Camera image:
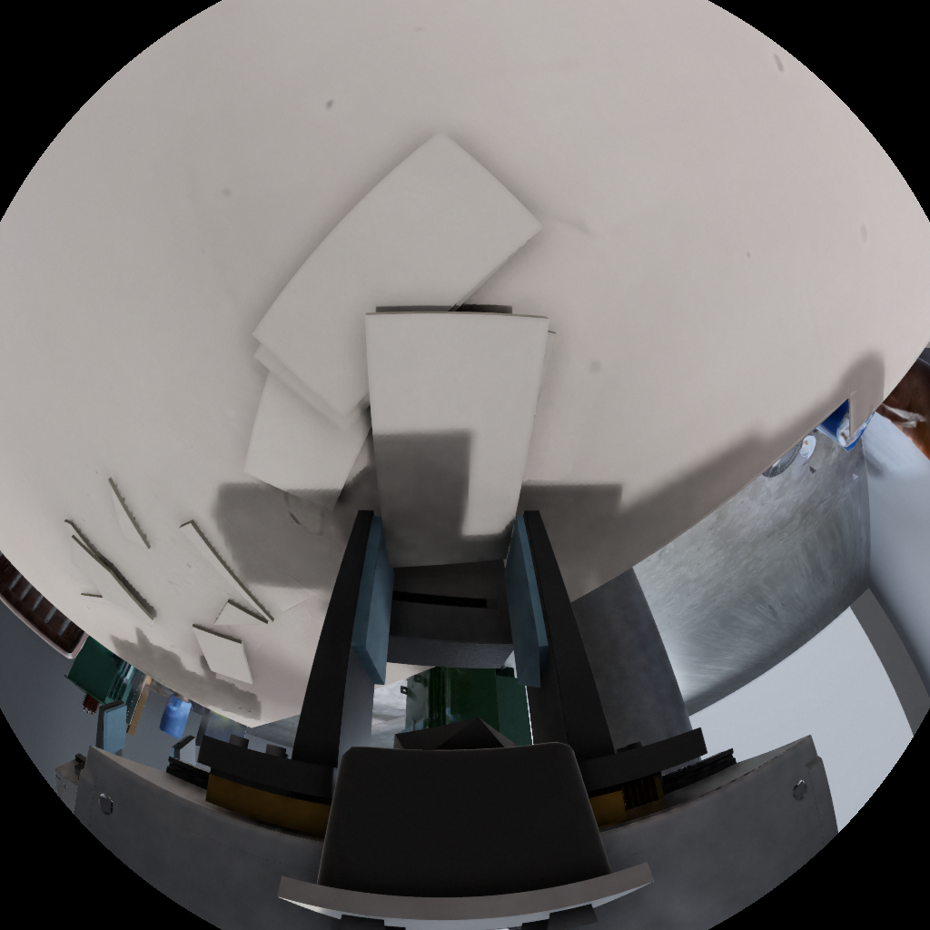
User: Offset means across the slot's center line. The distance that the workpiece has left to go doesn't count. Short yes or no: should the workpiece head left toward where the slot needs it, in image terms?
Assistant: Yes
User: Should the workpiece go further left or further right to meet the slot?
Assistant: left
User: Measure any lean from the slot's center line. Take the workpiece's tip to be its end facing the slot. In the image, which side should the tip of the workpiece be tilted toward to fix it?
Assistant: Left
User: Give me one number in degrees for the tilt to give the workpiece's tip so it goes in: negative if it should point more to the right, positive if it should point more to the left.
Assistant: +7.8°
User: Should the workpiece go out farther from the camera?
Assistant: No
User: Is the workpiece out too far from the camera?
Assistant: Yes
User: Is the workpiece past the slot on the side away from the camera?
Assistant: Yes
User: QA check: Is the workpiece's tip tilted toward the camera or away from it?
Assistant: The tip is tilted 2.6° away from the camera.
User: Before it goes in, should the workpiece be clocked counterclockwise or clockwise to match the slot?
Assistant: clockwise
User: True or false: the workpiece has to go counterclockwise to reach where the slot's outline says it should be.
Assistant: False.
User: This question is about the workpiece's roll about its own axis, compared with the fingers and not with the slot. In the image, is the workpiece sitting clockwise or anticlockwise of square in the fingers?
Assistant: anticlockwise
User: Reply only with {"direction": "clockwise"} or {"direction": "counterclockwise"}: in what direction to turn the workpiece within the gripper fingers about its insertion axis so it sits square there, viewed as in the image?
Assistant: {"direction": "clockwise"}
